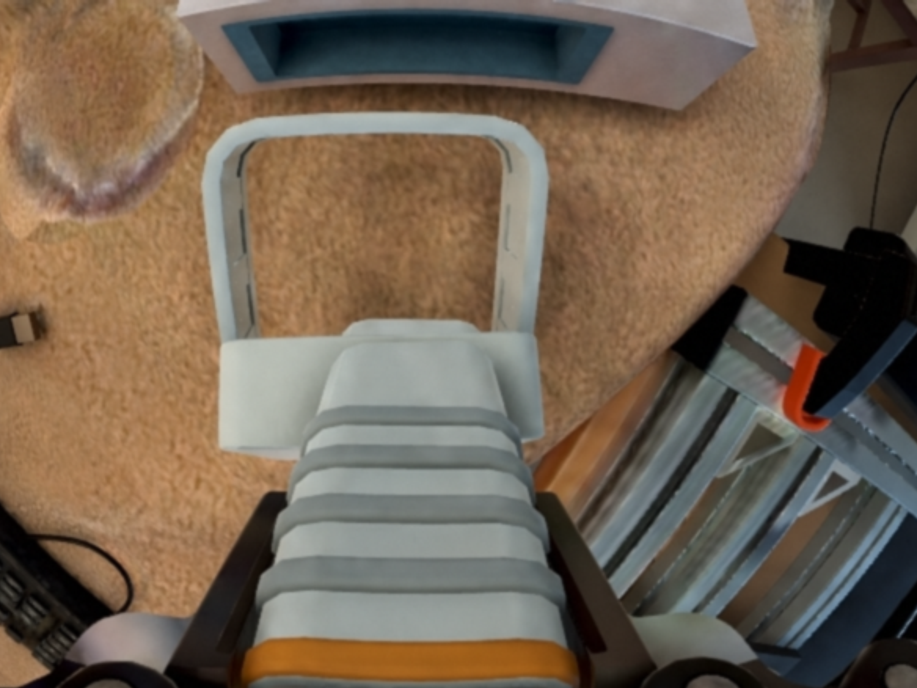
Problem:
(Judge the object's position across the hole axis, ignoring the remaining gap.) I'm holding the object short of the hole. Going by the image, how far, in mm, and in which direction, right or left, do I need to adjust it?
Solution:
9.3 mm, right
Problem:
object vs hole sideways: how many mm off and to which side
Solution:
9.3 mm, left
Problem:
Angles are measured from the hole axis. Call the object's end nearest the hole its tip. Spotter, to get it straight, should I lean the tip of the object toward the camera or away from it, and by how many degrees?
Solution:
Away from the camera, 24°
